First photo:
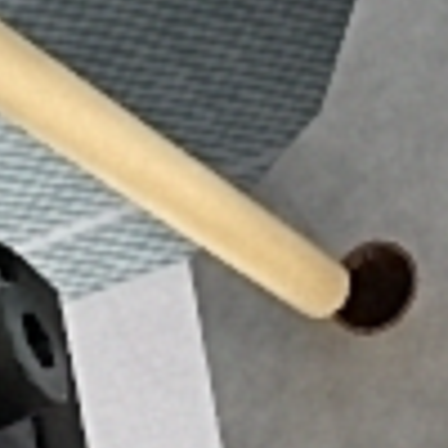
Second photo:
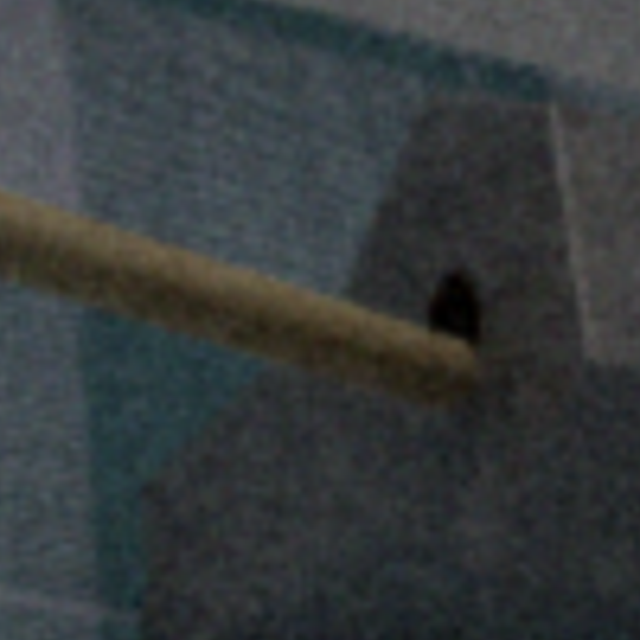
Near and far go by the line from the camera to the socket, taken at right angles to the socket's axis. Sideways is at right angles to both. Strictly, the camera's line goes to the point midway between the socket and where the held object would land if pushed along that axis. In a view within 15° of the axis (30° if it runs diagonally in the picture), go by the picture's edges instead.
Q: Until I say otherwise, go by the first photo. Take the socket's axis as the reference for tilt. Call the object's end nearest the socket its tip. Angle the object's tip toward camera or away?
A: toward

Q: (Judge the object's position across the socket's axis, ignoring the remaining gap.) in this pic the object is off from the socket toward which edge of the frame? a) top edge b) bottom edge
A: b

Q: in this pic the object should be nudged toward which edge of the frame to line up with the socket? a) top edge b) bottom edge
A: a

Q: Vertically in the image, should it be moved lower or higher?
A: Higher

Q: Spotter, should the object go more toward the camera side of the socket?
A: Yes

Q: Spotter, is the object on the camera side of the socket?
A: No

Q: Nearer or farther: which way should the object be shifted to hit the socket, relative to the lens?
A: Nearer

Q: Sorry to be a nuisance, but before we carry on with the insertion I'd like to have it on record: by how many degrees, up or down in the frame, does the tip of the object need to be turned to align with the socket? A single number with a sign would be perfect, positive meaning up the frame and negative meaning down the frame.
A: -2.3°
